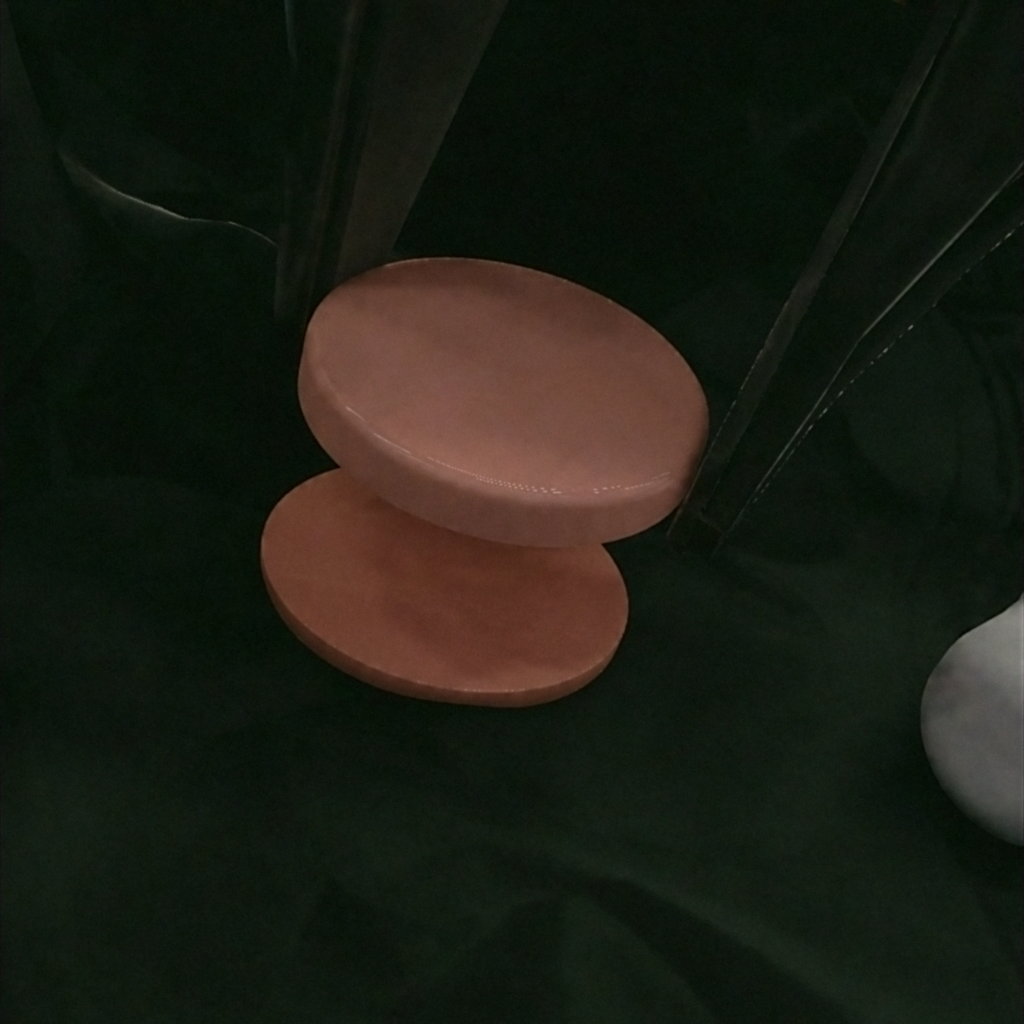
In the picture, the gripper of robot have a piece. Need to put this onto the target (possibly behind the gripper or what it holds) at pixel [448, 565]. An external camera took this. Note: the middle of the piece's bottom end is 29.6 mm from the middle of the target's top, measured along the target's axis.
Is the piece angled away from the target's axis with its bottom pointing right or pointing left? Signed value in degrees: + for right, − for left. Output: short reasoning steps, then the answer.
Bottom at (500,412)
10 mm back along its center line: (516,354)
If it were straight, that would be at (516,350)
The difference has a component of 1.0 px right
At about 7.35 px/mm, that's 1.0 / 7.35 = 0.1 mm
Its upper end leans asin(0.1 / 10) = 1° that way, so its bottom points left
Answer: -1

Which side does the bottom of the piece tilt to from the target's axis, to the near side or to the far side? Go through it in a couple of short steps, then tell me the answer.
If it were straight, the piece would be seen about 61° from end-on
It's seen about 56° from end-on
Its upper end leans 61 - 56 = 5° to the near side, so its bottom points to the far side
Answer: far side

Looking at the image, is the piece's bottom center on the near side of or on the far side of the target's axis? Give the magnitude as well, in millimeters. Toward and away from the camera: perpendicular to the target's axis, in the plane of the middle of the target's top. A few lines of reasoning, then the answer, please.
Bottom at (500,412), target at (448,565)
Gap along the axis ≈ 29.6 mm
Pushed straight on, it lands at (456,578)
Its miss has a component of 11.1 px to the near side
Scale that way ≈ 3.86 px/mm
Offset = 11.1 / 3.86 = 2.9 mm
Answer: near side, 2.9 mm
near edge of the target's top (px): (417,683)
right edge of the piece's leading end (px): (694,466)
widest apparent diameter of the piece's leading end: 407 px
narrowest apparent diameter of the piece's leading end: 229 px
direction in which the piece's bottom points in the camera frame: [-0.23, 0.76, 0.61]
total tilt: 5 deg
